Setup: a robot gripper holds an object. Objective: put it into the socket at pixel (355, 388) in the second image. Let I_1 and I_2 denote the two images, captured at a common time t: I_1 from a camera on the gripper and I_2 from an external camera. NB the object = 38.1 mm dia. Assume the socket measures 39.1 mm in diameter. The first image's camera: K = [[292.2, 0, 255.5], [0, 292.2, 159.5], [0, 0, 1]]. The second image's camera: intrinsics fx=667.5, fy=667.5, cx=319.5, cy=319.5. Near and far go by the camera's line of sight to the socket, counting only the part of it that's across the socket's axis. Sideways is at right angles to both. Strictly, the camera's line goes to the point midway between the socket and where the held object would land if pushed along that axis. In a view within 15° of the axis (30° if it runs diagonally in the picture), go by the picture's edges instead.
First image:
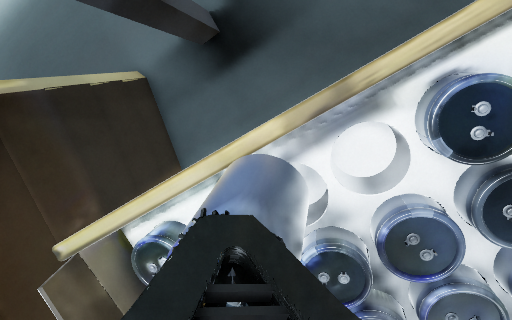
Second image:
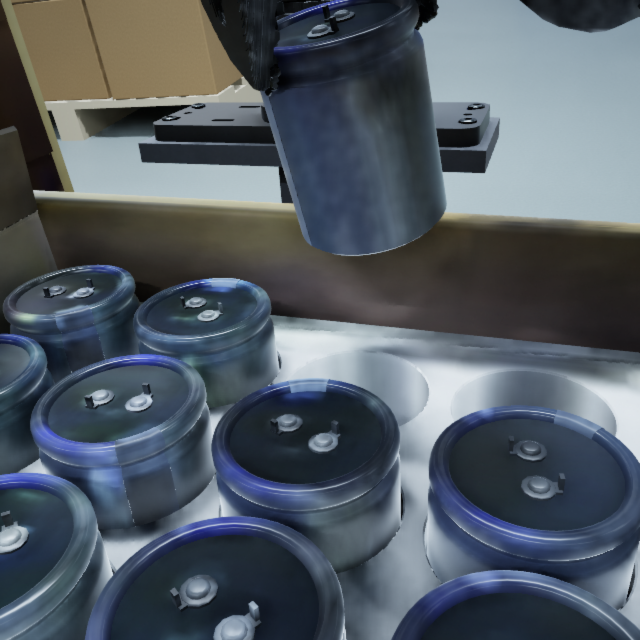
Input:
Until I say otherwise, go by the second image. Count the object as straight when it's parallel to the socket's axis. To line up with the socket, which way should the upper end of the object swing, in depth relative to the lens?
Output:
Away from the lens

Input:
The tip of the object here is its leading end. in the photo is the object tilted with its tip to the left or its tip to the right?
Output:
right

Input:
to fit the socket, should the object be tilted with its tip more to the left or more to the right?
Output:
left

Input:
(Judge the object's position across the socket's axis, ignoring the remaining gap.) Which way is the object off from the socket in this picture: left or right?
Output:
right

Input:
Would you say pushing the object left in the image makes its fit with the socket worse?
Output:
No

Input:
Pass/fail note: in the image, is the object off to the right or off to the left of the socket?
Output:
Off to the right

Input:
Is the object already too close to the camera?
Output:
No
